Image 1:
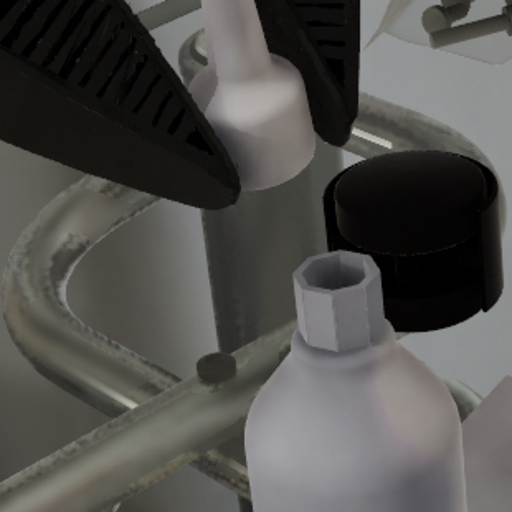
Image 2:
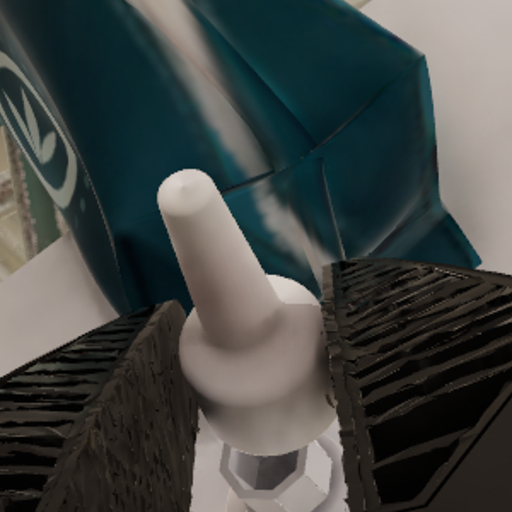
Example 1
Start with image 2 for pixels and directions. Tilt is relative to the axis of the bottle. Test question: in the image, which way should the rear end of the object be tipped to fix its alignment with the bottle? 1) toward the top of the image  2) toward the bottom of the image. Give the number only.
2
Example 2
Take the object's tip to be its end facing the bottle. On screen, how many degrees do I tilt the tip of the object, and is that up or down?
8°, up
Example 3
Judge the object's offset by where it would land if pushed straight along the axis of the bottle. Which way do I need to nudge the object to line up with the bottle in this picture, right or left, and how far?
Left, 11 mm
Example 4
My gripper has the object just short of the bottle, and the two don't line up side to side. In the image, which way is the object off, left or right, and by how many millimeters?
Right, 11 mm
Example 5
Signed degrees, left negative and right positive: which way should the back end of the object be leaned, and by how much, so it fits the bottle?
-6°
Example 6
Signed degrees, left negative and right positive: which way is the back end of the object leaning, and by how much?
+6°
